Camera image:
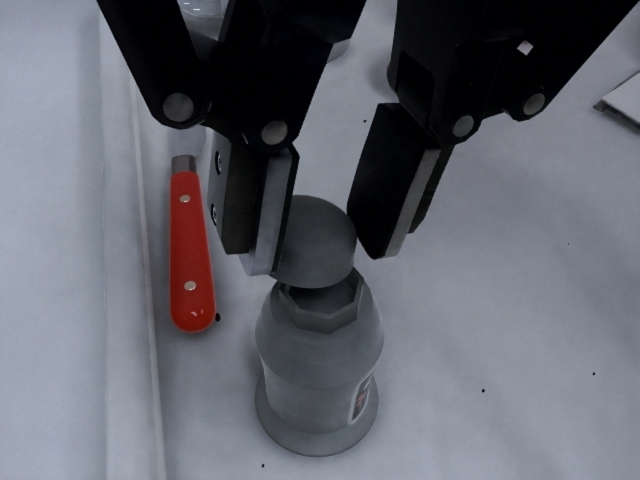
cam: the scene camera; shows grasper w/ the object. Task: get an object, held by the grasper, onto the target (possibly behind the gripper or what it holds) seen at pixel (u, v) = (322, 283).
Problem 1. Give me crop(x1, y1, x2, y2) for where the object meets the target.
crop(170, 130, 410, 370)
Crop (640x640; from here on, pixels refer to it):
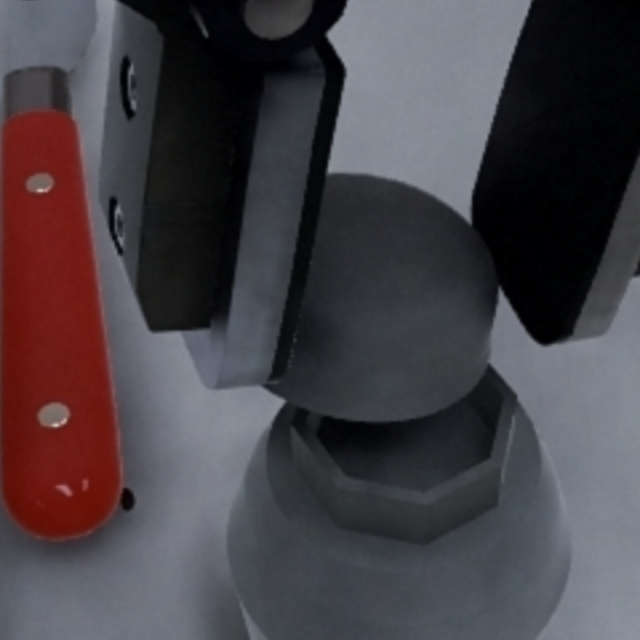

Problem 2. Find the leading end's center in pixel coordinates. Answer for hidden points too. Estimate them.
[352, 318]

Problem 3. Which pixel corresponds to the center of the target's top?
[405, 409]

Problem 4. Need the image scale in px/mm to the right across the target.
9.6

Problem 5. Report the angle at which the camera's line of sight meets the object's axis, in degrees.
49

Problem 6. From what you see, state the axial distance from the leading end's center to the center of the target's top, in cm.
0.61

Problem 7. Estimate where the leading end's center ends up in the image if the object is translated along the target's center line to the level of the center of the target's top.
[352, 355]

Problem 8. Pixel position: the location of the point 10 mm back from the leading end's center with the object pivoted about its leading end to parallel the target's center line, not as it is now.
[353, 252]

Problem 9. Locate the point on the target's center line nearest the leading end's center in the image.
[407, 373]

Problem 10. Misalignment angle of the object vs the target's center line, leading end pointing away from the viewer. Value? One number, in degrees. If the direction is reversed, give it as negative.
-7

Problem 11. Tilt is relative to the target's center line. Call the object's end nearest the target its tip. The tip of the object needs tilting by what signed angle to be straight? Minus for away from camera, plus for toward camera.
-7°

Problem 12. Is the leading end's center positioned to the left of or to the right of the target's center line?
Left

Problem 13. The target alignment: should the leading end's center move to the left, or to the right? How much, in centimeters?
0.58 cm right

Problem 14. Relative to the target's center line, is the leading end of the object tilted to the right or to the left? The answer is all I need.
Left

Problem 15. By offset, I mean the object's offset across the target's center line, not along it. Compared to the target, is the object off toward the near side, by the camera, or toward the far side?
Toward the far side, 7.2 mm.

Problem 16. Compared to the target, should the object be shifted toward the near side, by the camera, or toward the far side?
Toward the near side, 7.2 mm.

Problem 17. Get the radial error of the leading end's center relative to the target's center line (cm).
0.92
